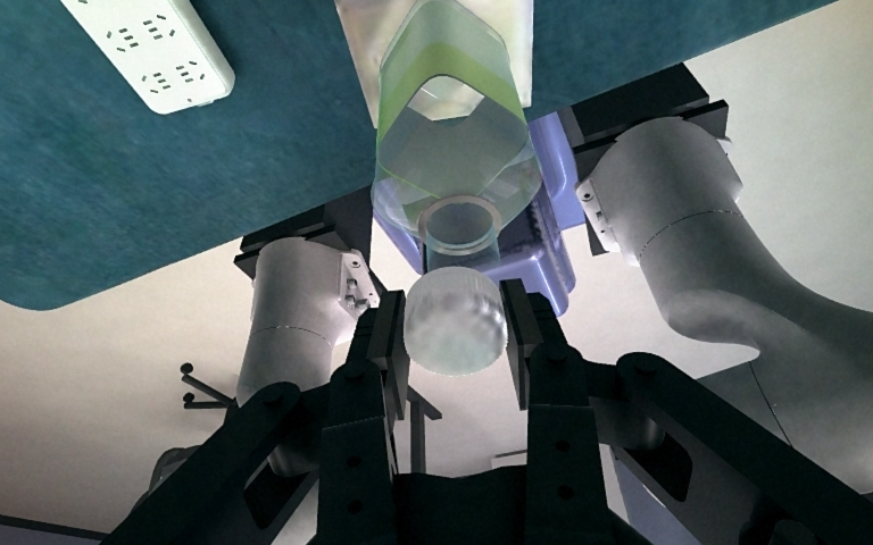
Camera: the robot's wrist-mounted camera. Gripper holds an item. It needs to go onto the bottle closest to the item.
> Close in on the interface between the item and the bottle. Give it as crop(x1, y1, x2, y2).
crop(310, 140, 610, 440)
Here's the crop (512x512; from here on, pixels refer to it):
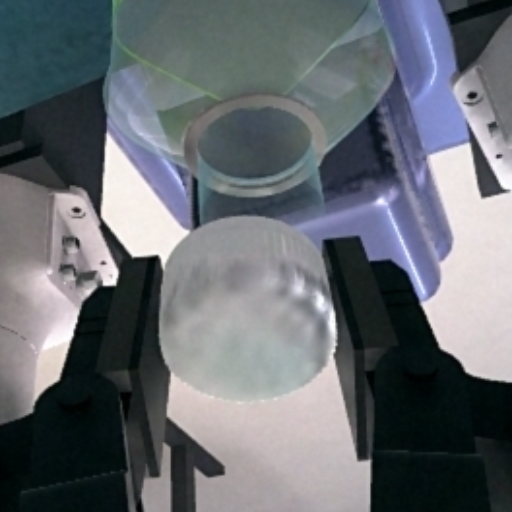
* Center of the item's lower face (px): (244, 282)
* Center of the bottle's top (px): (255, 150)
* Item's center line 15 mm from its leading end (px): (247, 335)
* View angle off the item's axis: 39°
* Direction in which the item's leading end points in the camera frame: [-0.01, -0.58, 0.82]
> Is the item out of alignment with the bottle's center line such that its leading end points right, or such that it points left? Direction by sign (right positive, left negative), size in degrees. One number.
1
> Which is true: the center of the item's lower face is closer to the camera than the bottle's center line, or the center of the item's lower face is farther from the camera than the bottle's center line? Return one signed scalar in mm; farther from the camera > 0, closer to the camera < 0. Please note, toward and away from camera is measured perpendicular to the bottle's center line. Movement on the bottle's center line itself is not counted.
0.5
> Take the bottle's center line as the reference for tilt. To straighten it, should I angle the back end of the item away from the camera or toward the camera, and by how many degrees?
Away from the camera, 16 degrees
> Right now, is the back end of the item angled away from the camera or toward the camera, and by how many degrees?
Toward the camera, 16 degrees
